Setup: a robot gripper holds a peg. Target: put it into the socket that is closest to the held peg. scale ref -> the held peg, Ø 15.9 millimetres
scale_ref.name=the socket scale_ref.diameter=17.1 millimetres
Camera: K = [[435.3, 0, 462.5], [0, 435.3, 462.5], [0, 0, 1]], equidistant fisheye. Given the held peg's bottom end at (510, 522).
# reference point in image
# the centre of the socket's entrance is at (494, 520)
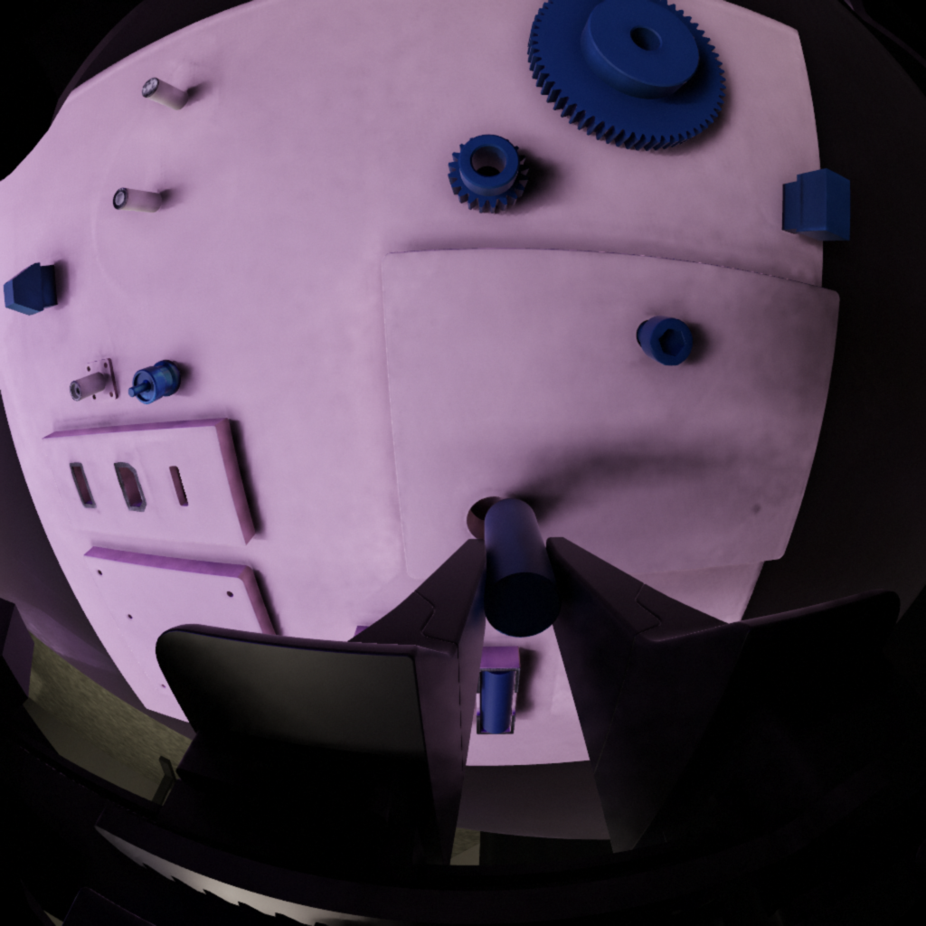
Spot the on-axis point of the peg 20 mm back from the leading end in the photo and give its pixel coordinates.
(514, 548)
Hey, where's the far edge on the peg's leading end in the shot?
(512, 545)
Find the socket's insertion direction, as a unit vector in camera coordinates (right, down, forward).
[0.04, -0.39, 0.92]
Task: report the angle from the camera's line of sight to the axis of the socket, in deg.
31°
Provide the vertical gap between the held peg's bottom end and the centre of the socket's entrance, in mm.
4 mm
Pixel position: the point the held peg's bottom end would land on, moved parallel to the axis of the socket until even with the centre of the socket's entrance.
(509, 515)
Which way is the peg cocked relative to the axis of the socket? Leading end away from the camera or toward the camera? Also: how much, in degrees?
away, 10°
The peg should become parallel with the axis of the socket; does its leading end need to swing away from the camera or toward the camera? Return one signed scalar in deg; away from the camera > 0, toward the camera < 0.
-10
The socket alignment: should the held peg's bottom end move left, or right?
left
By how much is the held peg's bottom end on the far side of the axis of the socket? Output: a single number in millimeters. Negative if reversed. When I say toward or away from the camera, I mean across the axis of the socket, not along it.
-2
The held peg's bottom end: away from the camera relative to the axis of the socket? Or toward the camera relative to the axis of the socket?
toward
